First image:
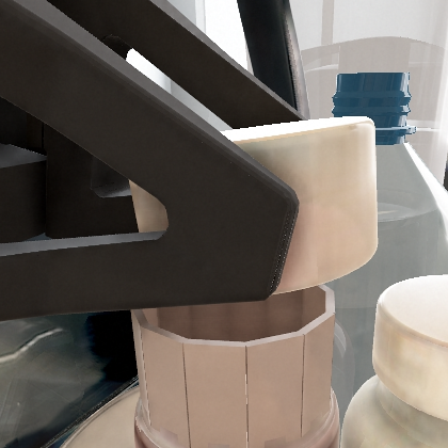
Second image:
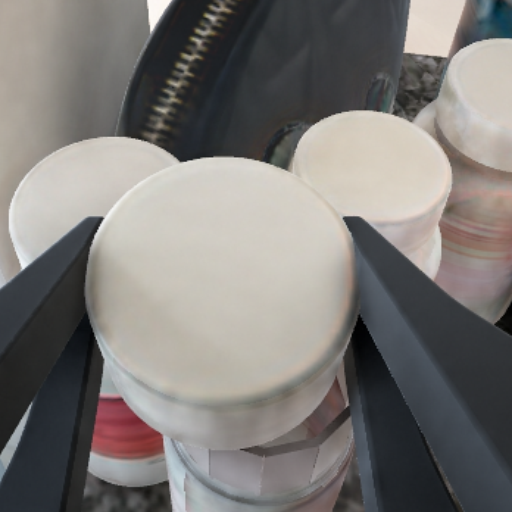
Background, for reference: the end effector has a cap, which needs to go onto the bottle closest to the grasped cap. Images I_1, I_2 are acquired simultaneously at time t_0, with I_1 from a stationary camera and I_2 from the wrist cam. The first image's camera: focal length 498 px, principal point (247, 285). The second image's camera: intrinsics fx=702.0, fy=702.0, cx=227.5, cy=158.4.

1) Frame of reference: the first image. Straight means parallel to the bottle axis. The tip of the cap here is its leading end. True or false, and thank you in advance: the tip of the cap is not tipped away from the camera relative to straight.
True

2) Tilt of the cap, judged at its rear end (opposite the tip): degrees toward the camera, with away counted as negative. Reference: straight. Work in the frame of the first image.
-3°

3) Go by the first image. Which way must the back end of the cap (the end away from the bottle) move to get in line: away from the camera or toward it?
Toward it

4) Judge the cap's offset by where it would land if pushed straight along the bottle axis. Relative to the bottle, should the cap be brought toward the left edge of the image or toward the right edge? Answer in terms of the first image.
It should be brought toward the left edge.

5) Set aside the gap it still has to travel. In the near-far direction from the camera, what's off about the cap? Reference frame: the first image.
It's too far from the camera.

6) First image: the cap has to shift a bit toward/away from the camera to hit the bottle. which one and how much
toward, 6.0 mm

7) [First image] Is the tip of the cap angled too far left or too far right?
Too far right

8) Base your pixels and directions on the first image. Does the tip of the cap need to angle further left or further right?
Further left
